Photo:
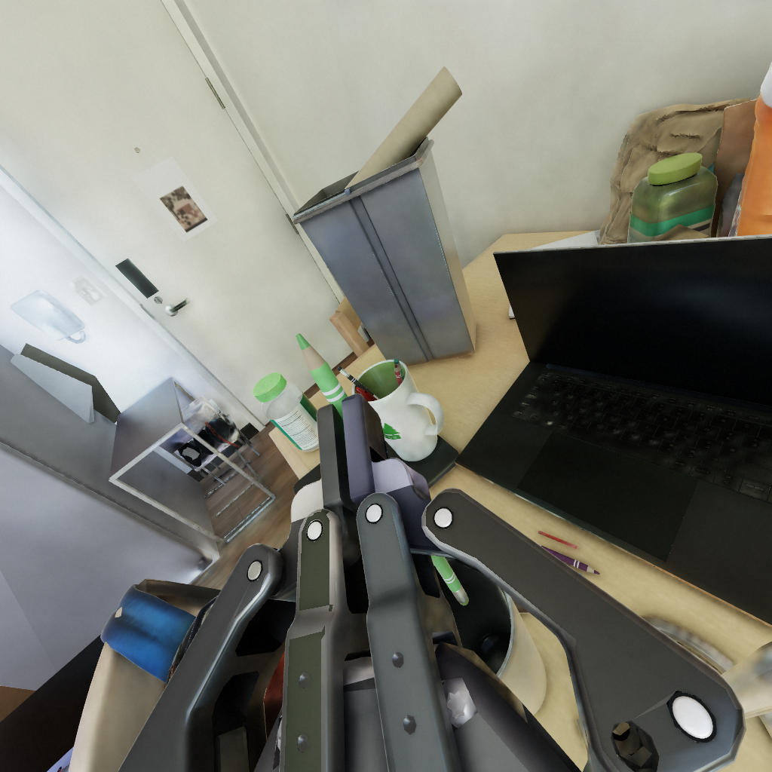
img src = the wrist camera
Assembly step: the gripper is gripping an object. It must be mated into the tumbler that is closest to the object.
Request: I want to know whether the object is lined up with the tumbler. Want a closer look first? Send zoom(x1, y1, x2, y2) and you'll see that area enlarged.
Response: zoom(380, 410, 720, 750)
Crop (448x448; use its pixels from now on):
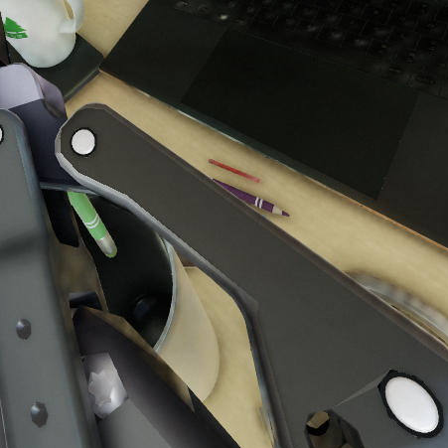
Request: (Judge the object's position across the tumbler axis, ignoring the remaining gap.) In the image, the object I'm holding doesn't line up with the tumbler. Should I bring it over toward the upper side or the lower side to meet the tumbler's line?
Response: lower
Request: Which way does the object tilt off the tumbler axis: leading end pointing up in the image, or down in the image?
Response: Down
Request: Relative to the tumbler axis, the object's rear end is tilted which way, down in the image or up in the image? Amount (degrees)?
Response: 7° up
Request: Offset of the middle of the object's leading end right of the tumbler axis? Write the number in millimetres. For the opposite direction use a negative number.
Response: 13
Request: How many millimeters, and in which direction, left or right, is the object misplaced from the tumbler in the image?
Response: 13 mm, right
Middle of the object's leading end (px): (111, 251)
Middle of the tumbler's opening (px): (87, 267)
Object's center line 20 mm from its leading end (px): (98, 230)
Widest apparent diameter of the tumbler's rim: 194 px
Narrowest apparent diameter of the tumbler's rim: 157 px
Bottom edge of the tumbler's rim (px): (101, 378)
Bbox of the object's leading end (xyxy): [104, 243, 117, 258]
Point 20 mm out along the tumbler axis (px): (74, 254)
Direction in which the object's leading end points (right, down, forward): [0.40, 0.77, 0.50]
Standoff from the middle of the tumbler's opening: 6 mm
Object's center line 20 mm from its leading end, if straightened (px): (98, 236)
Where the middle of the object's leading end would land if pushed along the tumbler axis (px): (114, 255)
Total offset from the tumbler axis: 14 mm
